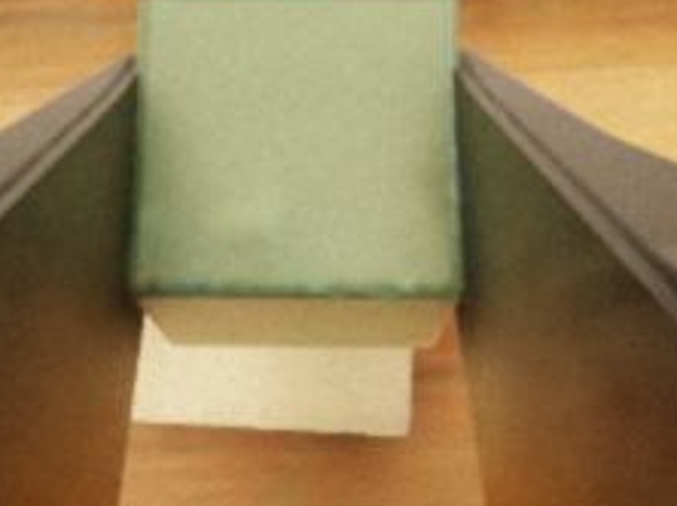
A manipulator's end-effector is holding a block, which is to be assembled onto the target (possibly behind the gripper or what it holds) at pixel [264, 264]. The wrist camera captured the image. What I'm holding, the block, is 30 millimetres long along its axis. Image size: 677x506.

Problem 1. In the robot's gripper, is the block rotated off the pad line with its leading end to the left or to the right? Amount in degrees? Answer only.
0°

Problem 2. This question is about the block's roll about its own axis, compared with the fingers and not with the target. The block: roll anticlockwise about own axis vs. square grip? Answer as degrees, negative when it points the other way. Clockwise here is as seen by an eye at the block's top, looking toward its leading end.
-1

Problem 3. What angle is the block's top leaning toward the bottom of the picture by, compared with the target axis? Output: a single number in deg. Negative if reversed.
-7

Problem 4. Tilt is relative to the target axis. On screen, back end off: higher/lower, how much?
Higher, 7°

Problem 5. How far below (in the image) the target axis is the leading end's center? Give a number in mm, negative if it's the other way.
-2

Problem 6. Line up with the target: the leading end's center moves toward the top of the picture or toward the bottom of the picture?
Down

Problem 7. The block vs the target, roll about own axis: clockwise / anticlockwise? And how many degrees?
Anticlockwise, 2°

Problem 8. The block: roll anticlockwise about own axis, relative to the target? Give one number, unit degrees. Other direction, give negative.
2
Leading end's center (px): [303, 219]
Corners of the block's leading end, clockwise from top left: [178, 96], [431, 97], [437, 350], [167, 347]
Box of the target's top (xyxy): [100, 103, 422, 435]
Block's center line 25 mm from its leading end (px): [299, 151]
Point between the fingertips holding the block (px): [284, 85]
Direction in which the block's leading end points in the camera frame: [0.03, 0.29, 0.96]
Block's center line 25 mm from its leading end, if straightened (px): [301, 183]
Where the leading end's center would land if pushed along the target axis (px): [304, 247]
